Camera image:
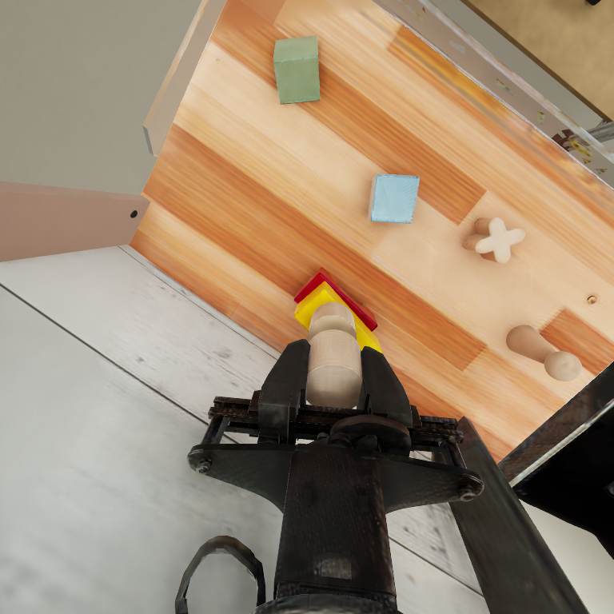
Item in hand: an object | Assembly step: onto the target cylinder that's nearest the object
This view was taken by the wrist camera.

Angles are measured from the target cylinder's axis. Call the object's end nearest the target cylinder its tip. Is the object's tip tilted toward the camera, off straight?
Yes.

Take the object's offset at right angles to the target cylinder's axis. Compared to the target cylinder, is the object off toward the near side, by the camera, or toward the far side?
Toward the far side, 3 mm.

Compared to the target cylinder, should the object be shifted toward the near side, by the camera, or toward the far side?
Toward the near side, 3 mm.
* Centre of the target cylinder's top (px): (332, 338)
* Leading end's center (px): (333, 352)
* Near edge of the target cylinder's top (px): (332, 314)
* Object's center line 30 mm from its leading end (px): (333, 389)
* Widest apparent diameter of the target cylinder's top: 49 px
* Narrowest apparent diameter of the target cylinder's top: 46 px
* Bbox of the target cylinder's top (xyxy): [307, 315, 356, 361]
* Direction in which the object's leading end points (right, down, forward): [0.07, -0.46, 0.89]
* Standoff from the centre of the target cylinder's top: 1.3 cm
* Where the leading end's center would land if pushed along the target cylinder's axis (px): (333, 342)
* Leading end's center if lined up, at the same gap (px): (331, 347)
